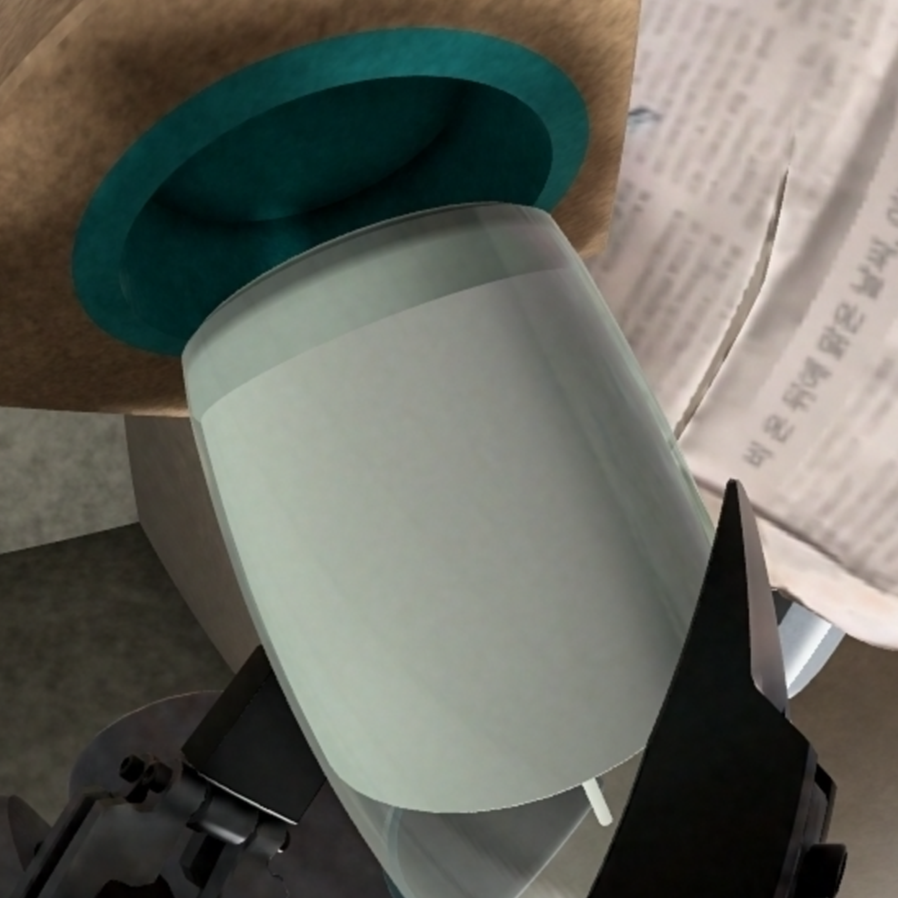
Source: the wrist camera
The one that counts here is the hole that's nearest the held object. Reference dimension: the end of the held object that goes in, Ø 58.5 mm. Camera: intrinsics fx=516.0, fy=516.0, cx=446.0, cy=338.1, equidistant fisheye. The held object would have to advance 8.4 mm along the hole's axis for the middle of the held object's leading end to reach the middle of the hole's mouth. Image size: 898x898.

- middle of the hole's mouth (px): (347, 246)
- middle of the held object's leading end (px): (369, 297)
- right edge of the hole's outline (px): (548, 177)
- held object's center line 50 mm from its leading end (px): (507, 629)
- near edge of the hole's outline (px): (294, 98)
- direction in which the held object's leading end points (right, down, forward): [-0.38, -0.92, 0.12]
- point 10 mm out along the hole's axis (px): (371, 308)
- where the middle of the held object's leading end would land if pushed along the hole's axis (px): (350, 245)

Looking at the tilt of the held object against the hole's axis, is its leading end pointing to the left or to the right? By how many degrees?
0°

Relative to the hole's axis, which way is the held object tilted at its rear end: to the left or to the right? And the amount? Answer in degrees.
0°

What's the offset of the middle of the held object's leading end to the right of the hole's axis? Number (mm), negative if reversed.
+0.4

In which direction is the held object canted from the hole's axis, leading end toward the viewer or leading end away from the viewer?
toward

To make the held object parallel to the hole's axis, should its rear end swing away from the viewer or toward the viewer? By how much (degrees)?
toward, 6°
